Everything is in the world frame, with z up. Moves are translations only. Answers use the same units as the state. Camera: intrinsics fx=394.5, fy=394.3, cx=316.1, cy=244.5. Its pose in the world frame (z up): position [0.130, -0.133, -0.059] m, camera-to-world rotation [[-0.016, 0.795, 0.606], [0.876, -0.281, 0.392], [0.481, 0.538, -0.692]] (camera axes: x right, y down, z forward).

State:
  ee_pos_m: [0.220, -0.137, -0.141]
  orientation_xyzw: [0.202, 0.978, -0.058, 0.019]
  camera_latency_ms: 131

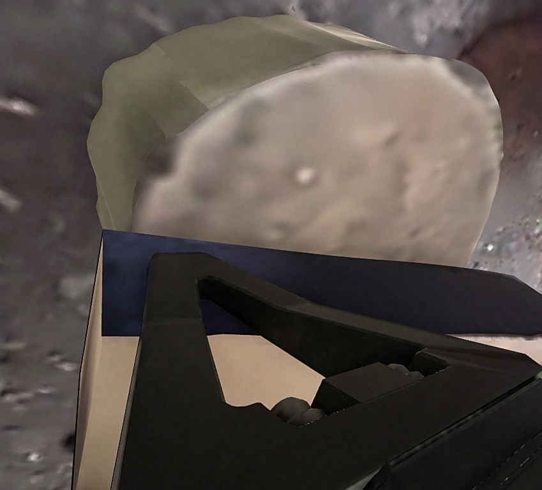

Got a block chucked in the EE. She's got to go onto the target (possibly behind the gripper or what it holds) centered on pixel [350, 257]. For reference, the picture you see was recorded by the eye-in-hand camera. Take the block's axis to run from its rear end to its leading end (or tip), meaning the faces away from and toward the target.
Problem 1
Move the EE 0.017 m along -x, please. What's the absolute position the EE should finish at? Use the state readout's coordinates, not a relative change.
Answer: [0.203, -0.137, -0.141]
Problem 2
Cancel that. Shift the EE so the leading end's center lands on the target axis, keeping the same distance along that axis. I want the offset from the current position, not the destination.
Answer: [-0.014, 0.010, 0.000]
